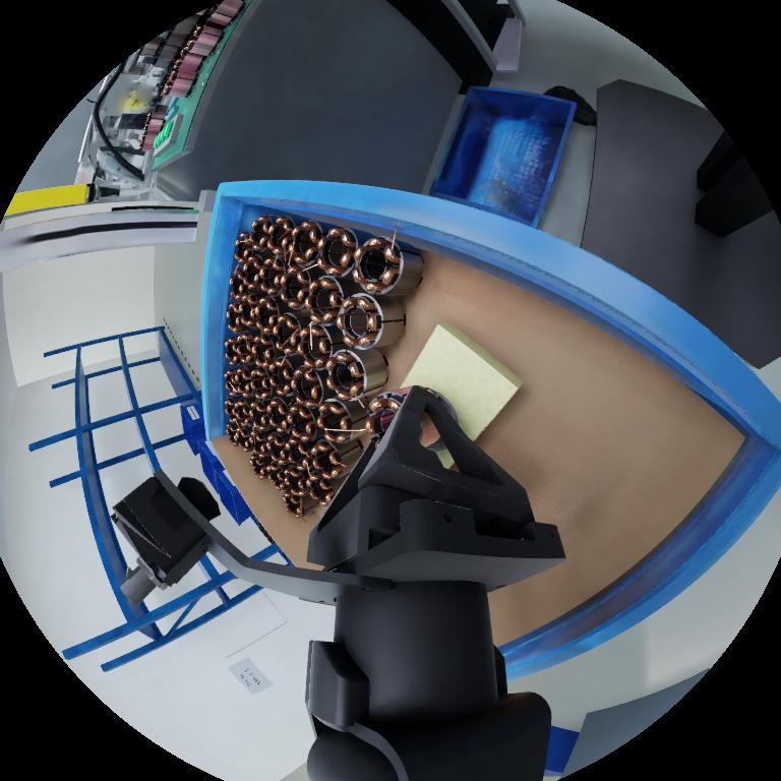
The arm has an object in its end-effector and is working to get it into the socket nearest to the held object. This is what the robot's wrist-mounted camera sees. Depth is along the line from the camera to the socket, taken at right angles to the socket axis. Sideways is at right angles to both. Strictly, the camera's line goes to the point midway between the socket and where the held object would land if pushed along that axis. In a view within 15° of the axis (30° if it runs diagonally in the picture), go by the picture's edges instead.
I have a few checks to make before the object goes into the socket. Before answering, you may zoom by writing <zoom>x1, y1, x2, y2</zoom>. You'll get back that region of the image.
<zoom>350, 340, 490, 480</zoom>
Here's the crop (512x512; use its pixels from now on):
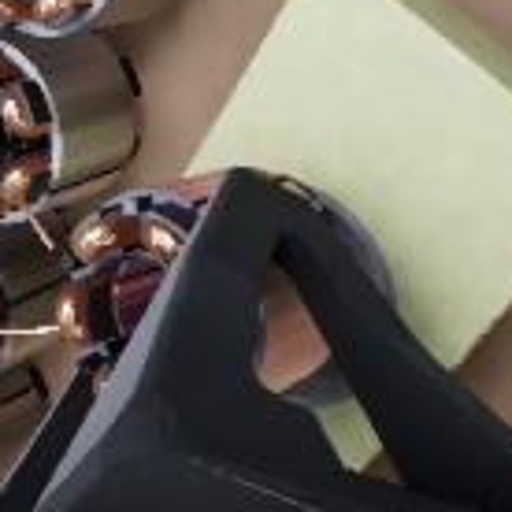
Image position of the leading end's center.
(267, 271)
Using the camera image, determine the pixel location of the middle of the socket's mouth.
(285, 296)
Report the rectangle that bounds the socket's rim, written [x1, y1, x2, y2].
[193, 190, 386, 398]
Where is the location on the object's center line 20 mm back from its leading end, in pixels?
(195, 299)
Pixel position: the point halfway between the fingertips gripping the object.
(199, 268)
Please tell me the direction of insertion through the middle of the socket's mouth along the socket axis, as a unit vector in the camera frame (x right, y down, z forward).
[0.58, -0.24, 0.78]
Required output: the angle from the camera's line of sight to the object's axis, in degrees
37
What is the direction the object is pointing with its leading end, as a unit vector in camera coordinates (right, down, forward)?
[0.64, -0.15, 0.75]
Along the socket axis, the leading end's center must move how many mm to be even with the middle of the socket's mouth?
7.2 mm
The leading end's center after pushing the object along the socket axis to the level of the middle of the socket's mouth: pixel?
(287, 258)
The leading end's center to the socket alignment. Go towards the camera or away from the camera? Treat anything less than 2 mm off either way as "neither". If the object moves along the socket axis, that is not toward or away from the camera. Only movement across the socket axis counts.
away
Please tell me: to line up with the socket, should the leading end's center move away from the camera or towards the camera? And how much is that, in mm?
4.8 mm away
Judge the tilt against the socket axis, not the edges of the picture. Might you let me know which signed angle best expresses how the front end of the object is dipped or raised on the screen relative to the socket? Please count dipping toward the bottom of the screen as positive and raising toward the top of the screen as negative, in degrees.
+6°
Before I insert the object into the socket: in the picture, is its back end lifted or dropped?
Lifted
